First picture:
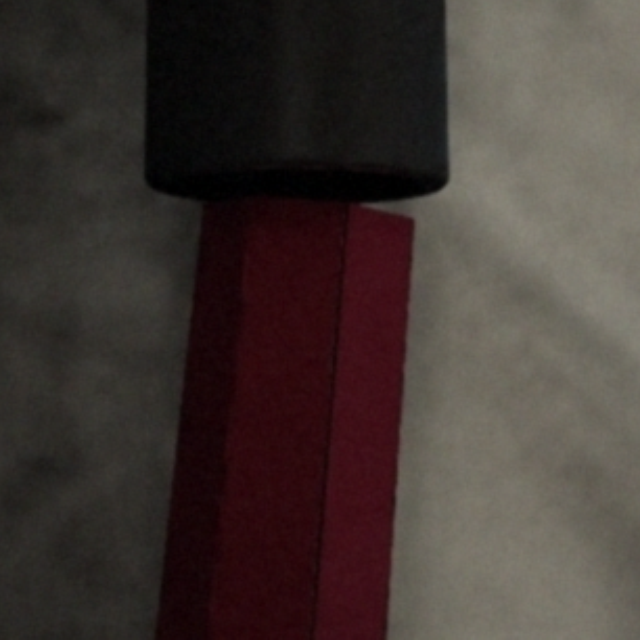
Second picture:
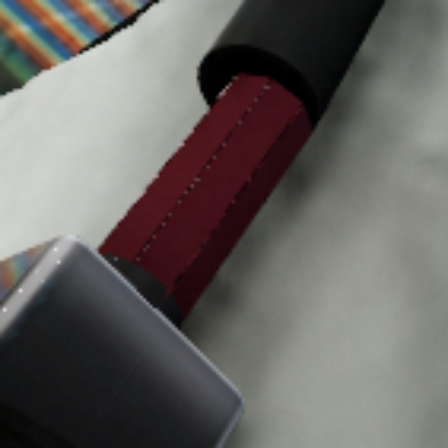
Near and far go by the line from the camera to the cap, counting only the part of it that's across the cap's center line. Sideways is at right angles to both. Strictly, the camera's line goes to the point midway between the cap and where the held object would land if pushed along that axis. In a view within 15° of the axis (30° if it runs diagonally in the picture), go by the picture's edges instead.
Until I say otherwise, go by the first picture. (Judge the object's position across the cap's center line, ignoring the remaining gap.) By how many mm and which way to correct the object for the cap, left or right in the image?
0.8 mm left

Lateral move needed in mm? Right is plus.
-0.8 mm

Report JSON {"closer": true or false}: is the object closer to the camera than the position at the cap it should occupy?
{"closer": false}

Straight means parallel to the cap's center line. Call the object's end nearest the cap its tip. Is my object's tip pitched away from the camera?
Yes.

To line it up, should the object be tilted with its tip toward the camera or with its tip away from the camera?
Tilt it 3.6° with its tip toward the camera.

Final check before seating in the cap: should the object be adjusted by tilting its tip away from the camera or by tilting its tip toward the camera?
It should be adjusted by tilting its tip 3.6° toward the camera.

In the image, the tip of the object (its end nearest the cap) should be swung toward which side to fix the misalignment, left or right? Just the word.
left

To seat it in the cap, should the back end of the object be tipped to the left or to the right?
right
